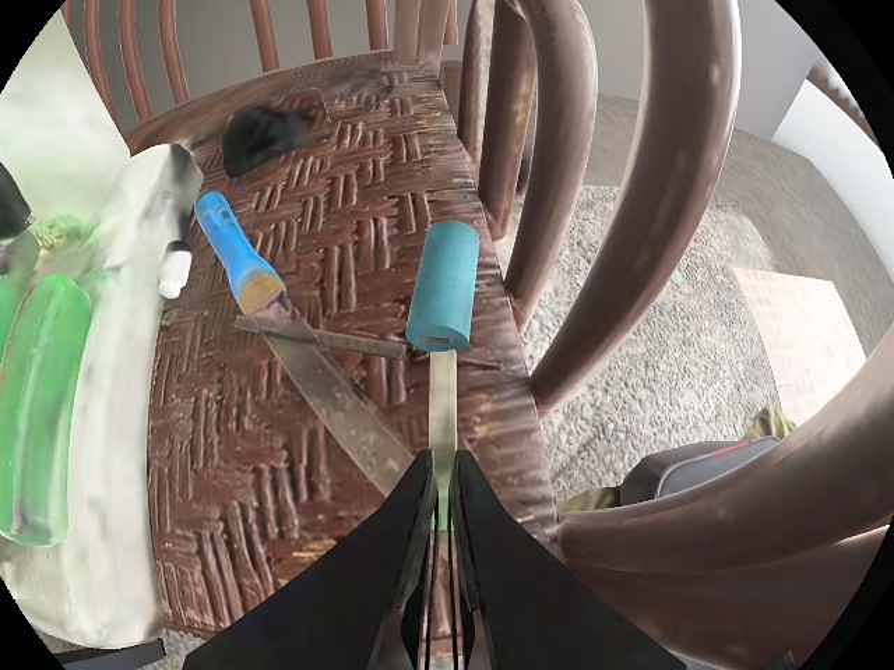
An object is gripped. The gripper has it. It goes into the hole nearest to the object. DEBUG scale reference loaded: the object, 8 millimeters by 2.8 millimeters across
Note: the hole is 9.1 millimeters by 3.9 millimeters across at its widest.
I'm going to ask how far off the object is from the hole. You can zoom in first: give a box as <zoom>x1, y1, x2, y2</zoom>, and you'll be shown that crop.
<zoom>380, 300, 520, 440</zoom>
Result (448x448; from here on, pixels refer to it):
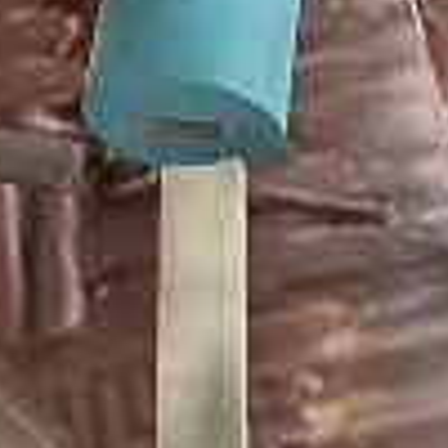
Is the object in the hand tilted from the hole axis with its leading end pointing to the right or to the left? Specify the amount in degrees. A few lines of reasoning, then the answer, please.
Leading end at (203, 167)
20 mm back along its center line: (202, 358)
If it were straight, that would be at (175, 355)
The difference has a component of 27.0 px to the right
At about 10.44 px/mm, that's 27.0 / 10.44 = 2.6 mm
Its back end leans asin(2.6 / 20) = 7° that way, so its leading end points to the left
Answer: 7 deg left
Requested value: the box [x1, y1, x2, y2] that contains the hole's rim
[135, 113, 226, 140]
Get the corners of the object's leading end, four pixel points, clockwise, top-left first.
(161, 165), (238, 158), (244, 168), (169, 176)
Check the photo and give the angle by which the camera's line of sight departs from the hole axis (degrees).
64
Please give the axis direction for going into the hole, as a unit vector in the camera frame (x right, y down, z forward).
[0.13, -0.88, 0.45]
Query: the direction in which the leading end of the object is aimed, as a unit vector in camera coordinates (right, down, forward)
[0.00, -0.90, 0.45]
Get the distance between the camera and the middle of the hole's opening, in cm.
11.4 cm
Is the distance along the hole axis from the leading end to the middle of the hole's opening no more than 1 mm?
no
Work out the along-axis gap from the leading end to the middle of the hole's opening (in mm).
3.1
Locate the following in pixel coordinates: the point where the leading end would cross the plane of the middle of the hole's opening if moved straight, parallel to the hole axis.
(207, 139)
